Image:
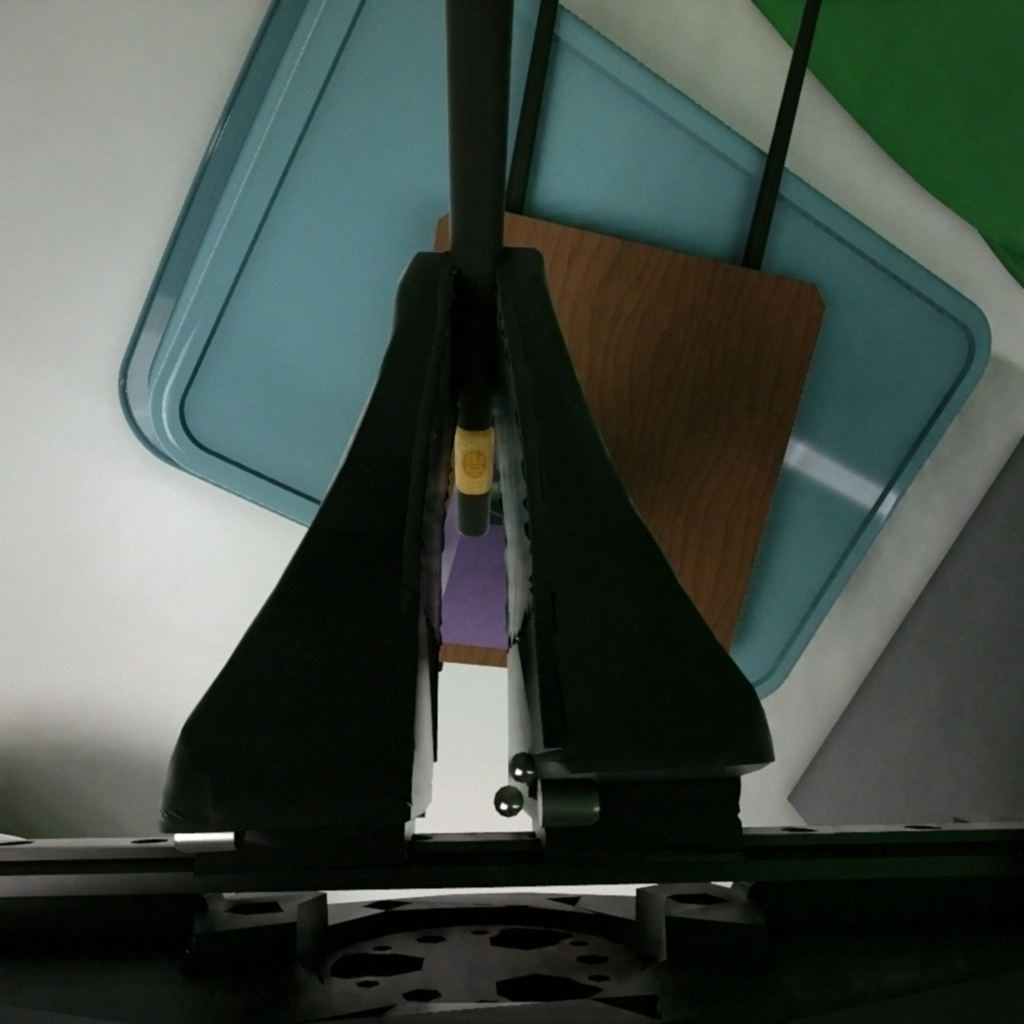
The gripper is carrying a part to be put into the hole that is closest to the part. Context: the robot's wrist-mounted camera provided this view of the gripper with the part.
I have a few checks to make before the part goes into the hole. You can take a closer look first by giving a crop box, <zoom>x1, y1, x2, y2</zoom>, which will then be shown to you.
<zoom>360, 400, 590, 630</zoom>
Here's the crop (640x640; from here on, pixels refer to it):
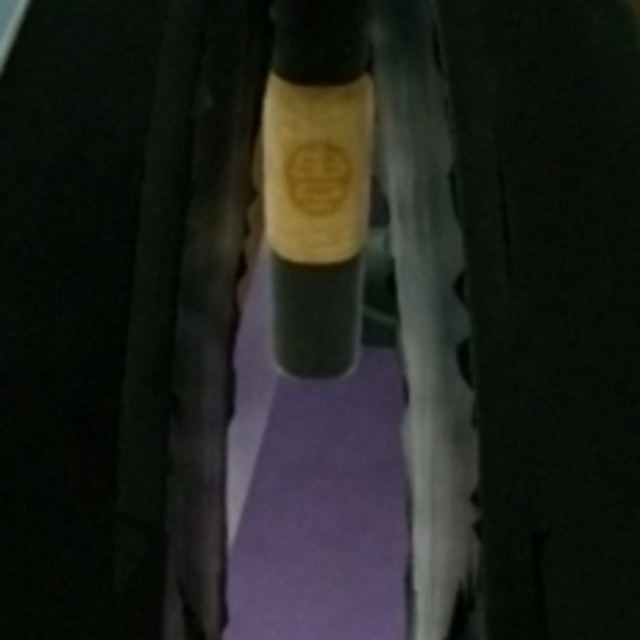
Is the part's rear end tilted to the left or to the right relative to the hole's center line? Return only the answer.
left
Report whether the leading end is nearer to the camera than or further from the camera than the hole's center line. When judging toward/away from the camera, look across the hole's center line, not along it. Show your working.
Leading end at (315, 348), hole at (410, 278)
Gap along the axis ≈ 2.7 mm
Pushed straight in, it lands at (308, 373)
Its miss has a component of 120.5 px nearer to the camera
Scale that way ≈ 7.99 px/mm
Offset = 120.5 / 7.99 = 15.1 mm
=> nearer
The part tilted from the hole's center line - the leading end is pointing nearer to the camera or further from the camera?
further
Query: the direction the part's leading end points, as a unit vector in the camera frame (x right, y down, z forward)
[-0.05, 0.52, 0.85]
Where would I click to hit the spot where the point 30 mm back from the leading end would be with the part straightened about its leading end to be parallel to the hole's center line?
(409, 26)
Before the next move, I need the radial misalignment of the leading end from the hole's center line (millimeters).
16.1 mm
